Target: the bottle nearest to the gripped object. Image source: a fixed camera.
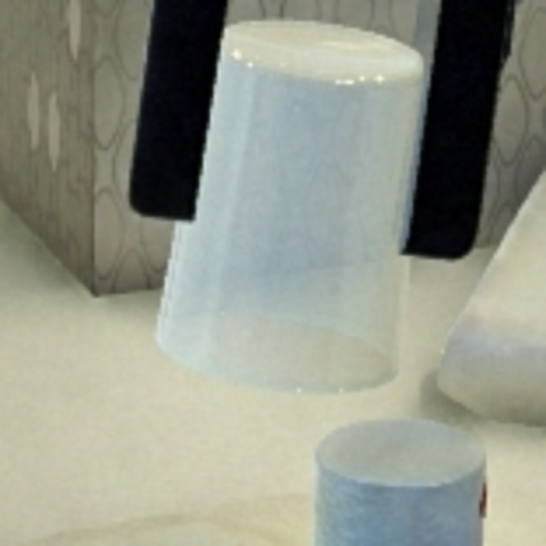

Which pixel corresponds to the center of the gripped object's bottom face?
(277, 352)
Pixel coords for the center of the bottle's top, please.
(400, 449)
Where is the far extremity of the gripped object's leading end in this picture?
(279, 315)
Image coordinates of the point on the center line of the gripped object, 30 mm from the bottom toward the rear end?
(319, 63)
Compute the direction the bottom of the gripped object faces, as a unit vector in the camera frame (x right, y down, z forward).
[-0.13, 0.95, 0.30]
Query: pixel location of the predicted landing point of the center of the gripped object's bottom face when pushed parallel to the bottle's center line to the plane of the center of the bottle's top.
(274, 449)
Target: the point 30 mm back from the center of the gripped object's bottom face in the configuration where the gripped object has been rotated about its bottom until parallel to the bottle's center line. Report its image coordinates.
(286, 67)
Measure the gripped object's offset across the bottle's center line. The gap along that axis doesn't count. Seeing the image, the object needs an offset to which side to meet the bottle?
The right
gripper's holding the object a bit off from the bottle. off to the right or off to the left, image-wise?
to the left
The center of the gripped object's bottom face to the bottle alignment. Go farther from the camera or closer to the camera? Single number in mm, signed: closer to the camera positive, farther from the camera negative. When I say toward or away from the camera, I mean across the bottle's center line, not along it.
-1.3
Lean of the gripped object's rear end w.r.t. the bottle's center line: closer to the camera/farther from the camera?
farther
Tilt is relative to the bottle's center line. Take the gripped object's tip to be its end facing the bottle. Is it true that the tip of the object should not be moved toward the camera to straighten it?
Yes
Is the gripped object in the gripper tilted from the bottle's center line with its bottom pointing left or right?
left
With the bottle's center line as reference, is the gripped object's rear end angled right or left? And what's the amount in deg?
right, 6°
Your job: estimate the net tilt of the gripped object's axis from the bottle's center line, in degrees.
8°
